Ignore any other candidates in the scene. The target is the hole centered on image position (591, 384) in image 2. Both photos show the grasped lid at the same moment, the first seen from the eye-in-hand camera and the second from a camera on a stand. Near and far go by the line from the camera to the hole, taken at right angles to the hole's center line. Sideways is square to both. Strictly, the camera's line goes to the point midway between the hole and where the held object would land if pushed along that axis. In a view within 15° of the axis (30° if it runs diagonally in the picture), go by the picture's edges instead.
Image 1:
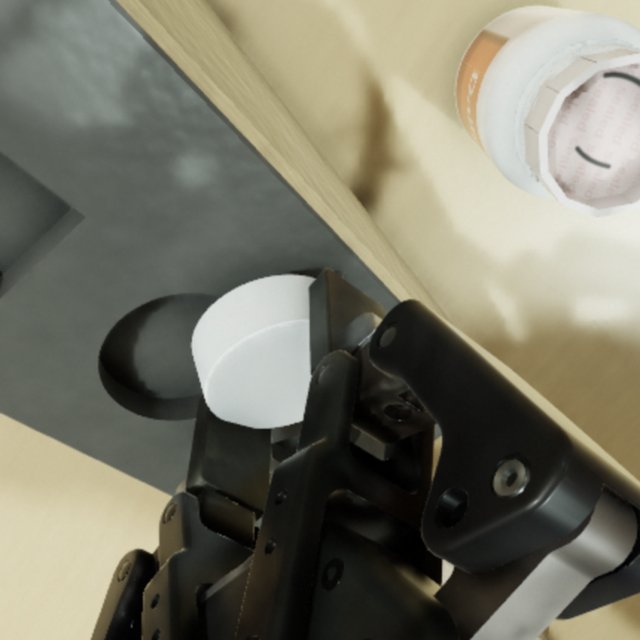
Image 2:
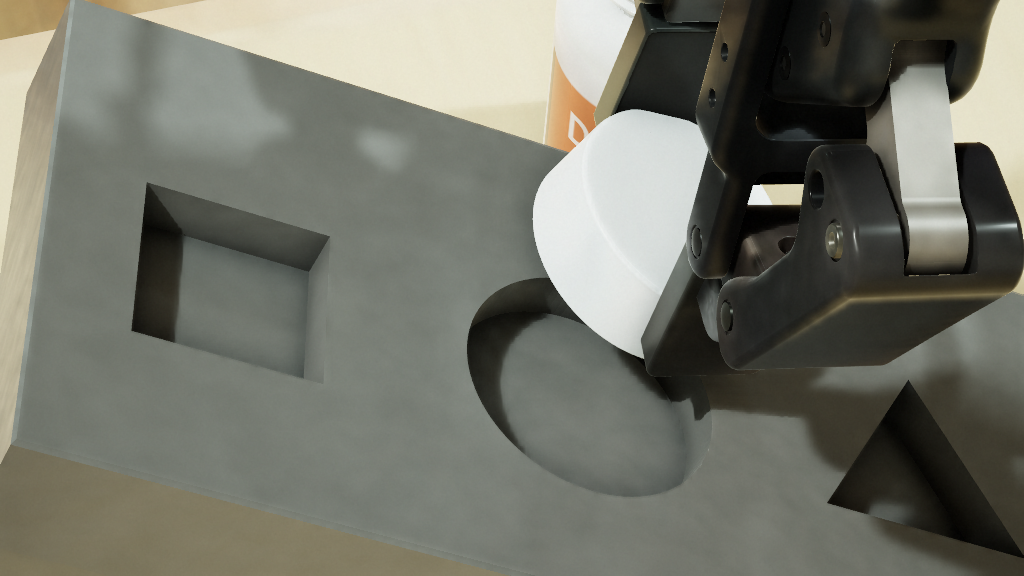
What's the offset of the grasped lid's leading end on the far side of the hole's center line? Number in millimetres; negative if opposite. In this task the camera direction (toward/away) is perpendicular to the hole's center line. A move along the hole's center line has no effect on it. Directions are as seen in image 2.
26

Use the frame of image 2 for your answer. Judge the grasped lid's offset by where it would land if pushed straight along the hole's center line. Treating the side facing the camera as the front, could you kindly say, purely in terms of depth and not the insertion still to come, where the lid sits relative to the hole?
Behind it

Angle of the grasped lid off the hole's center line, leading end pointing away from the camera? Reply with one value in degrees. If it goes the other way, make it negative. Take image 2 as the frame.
0

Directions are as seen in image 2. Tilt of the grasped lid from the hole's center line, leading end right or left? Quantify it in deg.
9° left

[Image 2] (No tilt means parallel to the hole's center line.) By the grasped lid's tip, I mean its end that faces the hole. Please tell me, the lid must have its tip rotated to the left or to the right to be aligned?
To the right.
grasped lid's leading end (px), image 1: (270, 333)
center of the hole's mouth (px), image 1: (184, 361)
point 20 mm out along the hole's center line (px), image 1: (195, 409)
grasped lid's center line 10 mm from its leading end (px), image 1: (280, 360)
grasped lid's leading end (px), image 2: (634, 259)
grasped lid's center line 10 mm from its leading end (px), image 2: (665, 230)
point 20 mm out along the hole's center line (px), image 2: (640, 316)
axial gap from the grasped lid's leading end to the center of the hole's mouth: 8 mm
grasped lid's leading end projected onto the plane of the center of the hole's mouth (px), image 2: (616, 284)
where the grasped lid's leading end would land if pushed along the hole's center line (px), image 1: (264, 317)
